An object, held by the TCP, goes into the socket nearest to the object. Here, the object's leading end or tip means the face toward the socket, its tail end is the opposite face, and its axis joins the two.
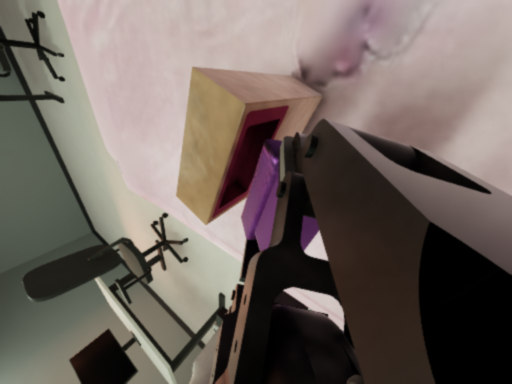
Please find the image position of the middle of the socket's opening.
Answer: (247, 167)
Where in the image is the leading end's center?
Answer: (273, 185)
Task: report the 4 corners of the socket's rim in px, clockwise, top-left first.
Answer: (247, 126), (280, 118), (246, 191), (218, 209)
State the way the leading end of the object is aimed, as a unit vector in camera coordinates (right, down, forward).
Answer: [-0.24, -0.68, 0.69]
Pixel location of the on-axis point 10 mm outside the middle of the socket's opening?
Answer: (258, 176)
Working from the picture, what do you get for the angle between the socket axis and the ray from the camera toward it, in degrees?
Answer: 69
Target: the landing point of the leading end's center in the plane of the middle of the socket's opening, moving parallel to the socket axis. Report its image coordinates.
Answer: (249, 166)
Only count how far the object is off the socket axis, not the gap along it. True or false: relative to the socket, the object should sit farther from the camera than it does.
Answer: False
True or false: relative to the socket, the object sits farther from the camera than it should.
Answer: True
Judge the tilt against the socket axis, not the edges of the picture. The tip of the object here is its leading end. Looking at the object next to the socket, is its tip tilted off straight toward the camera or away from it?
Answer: Its tip is tilted off away from the camera.
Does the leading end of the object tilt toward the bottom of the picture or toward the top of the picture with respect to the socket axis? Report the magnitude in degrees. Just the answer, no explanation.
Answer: 19 deg up
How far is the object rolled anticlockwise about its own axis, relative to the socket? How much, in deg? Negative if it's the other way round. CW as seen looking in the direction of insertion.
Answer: 3
